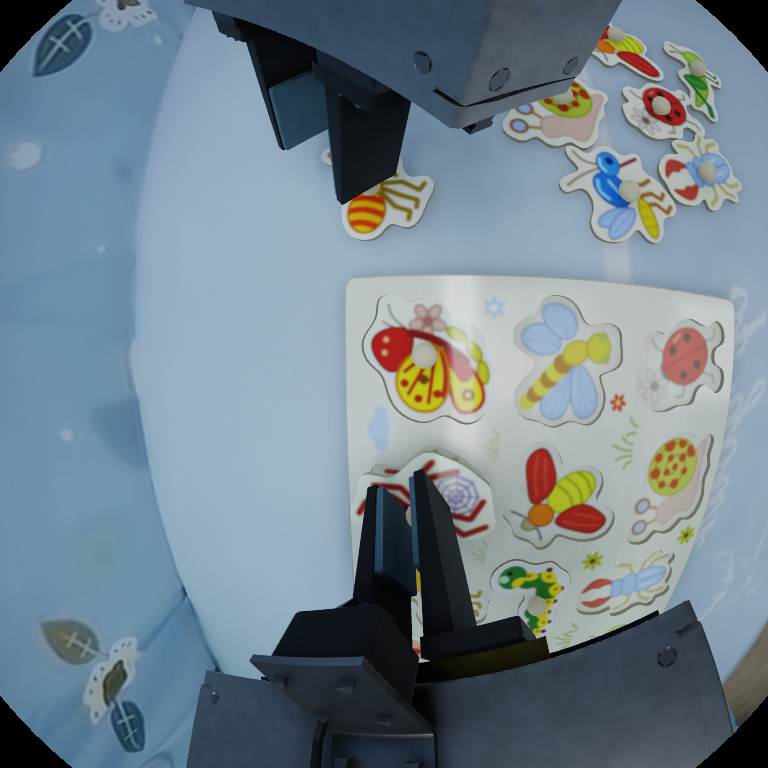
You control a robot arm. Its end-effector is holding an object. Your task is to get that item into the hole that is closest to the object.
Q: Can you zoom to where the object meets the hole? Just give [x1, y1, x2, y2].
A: [240, 330, 530, 620]
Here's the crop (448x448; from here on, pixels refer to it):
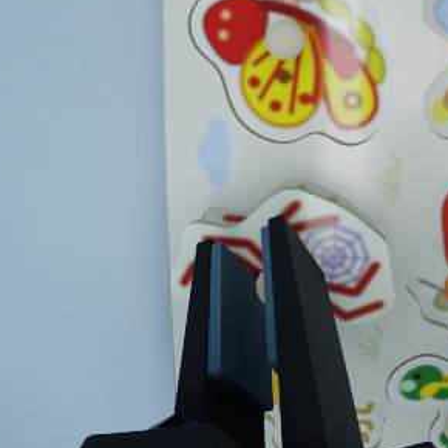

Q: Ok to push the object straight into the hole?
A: No. Move the object 1.0 mm to the left and 6.3 mm away from the viewer. Then slide it straight in.

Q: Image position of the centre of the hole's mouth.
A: (284, 263)

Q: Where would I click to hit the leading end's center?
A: (281, 283)

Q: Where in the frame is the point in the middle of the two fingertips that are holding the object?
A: (263, 262)

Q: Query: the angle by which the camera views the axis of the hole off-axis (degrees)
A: 28°

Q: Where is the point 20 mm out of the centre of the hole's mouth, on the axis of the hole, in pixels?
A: (274, 291)

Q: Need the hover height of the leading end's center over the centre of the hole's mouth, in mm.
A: 25.1 mm

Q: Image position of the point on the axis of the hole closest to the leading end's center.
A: (272, 299)

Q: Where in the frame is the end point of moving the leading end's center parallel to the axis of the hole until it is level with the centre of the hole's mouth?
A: (292, 249)

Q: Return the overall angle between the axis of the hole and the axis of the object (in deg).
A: 2°
